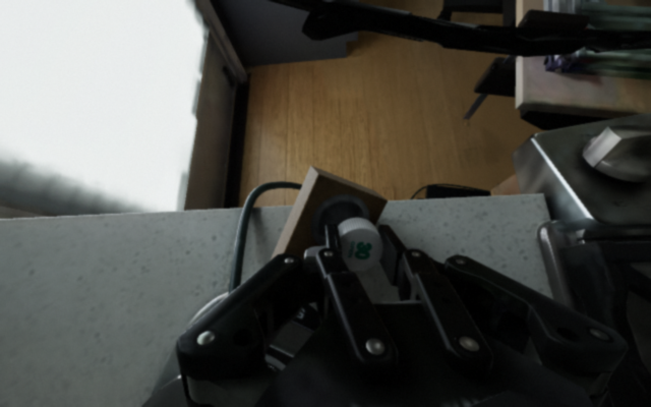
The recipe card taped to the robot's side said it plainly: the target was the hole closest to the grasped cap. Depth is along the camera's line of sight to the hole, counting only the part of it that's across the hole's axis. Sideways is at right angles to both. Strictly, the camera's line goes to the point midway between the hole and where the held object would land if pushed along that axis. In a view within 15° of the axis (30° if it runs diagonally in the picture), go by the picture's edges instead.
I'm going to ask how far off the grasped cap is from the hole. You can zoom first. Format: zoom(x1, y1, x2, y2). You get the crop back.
zoom(280, 170, 410, 300)
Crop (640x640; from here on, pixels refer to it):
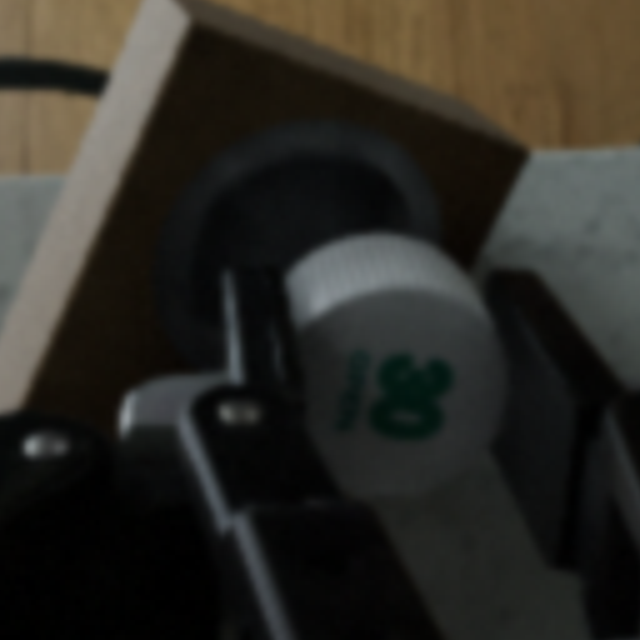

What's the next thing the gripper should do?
Tilt the grasped cap's rear end 9 degrees right and 10 degrees away from the camera, pivoting on its leading end. Shift the grasped cap 1.6 mm left and 13.3 mm towards the camera. Then push it straight in.

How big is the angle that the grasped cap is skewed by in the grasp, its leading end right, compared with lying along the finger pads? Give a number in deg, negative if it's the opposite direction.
1

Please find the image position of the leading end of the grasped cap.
(372, 337)

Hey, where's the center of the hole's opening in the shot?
(301, 262)

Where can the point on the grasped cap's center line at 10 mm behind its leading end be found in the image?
(384, 373)

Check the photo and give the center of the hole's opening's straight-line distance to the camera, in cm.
17.0 cm

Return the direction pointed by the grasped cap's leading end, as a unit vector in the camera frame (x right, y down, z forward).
[-0.04, -0.32, 0.95]

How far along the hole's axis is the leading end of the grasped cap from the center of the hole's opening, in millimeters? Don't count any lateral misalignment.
4.6 mm

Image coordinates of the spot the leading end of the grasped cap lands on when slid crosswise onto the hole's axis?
(312, 277)

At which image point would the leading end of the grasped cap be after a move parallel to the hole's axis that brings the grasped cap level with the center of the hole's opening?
(360, 321)
